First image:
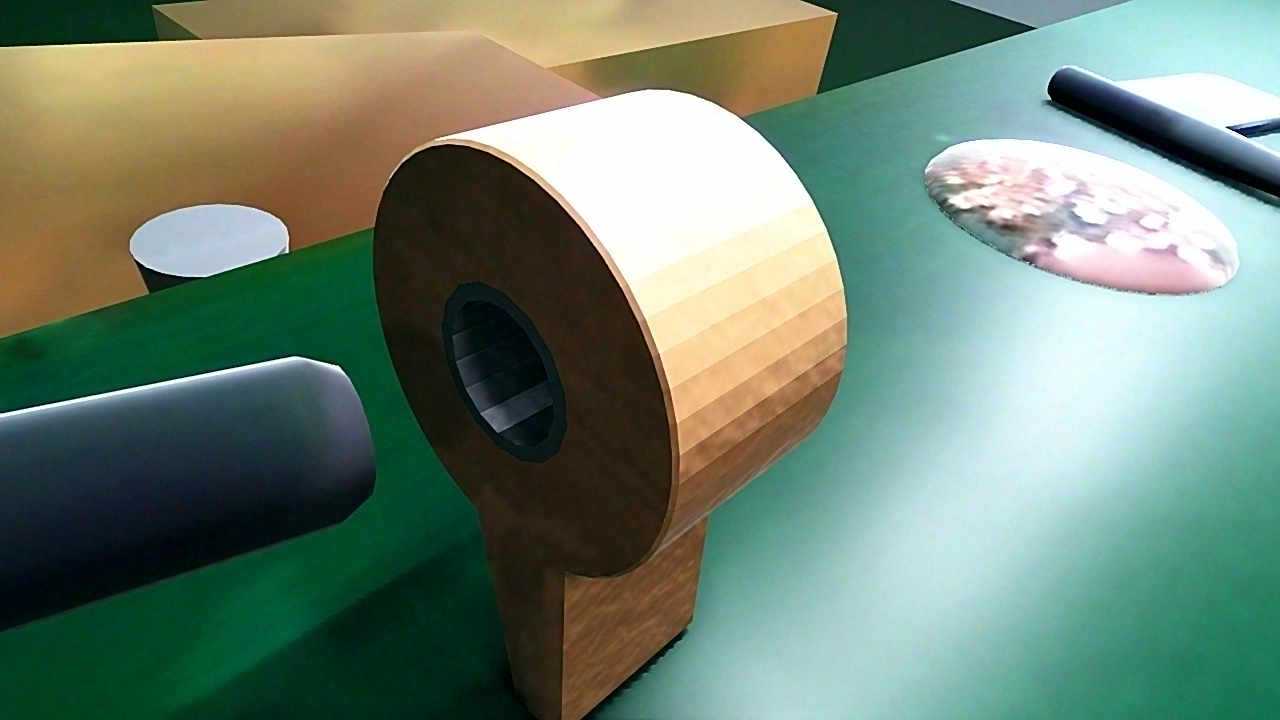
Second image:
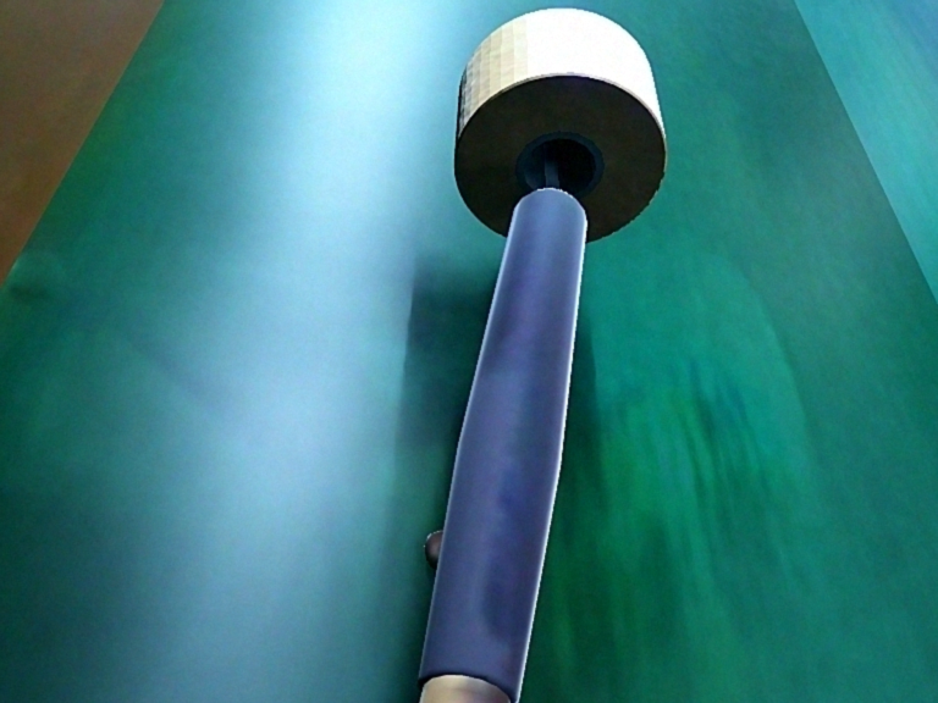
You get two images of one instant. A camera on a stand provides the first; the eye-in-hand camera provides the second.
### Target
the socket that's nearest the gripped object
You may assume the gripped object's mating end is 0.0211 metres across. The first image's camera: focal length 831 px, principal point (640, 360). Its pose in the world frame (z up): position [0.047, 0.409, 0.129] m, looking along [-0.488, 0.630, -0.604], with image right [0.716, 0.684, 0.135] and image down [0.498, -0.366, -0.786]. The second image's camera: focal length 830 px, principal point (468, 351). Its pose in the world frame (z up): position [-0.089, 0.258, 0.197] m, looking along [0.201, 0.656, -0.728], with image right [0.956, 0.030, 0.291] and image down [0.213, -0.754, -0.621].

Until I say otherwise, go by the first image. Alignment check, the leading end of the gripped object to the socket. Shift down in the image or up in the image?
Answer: down
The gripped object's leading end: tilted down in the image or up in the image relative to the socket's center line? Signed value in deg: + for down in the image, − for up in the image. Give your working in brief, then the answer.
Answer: Leading end at (348, 433)
20 mm back along its center line: (170, 478)
If it were straight, that would be at (184, 509)
The difference has a component of 33.6 px up in the image
At about 9.04 px/mm, that's 33.6 / 9.04 = 3.7 mm
Its back end leans asin(3.7 / 20) = 11° that way, so its leading end points down in the image
Answer: +11
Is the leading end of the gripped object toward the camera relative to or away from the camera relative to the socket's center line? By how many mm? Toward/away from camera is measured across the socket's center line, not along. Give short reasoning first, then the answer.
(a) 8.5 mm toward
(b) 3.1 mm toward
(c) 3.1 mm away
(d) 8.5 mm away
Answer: The first image: leading end at (348, 433), socket at (500, 374)
The second image: leading end at (550, 214), socket at (559, 169)
Let g be the gap along the axis, d the offset away from the first image's camera, and s the offset downward in the first image
s ≈ -1.7 mm
In the first image it looks 20.2 mm out along the axis: 0.86 g + 0.5 d = 20.2
In the second image it looks -3.5 mm across the axis (right is positive): -0.93 d + 0.37 s = -3.5
Solving: g = 21.7 mm, d = 3.1 mm
Answer: c
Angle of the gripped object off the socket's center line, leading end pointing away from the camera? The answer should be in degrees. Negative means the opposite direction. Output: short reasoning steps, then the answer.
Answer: If it were straight, the gripped object would be seen about 70° from end-on
It's seen about 74° from end-on
Its back end leans 74 - 70 = 4° away from the camera, so its leading end points toward the camera
Answer: -4
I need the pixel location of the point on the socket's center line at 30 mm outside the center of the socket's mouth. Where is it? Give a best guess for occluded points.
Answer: (297, 472)
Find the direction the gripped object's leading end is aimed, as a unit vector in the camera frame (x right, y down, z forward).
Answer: [0.78, -0.20, 0.59]
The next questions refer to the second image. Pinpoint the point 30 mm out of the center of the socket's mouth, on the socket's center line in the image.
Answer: (563, 234)
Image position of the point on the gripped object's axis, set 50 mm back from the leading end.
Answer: (531, 321)
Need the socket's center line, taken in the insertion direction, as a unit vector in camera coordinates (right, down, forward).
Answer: [0.03, -0.75, 0.66]
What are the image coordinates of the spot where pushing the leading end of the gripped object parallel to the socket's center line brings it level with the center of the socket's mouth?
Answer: (548, 169)
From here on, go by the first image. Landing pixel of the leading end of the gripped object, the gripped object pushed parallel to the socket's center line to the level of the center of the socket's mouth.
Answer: (485, 369)
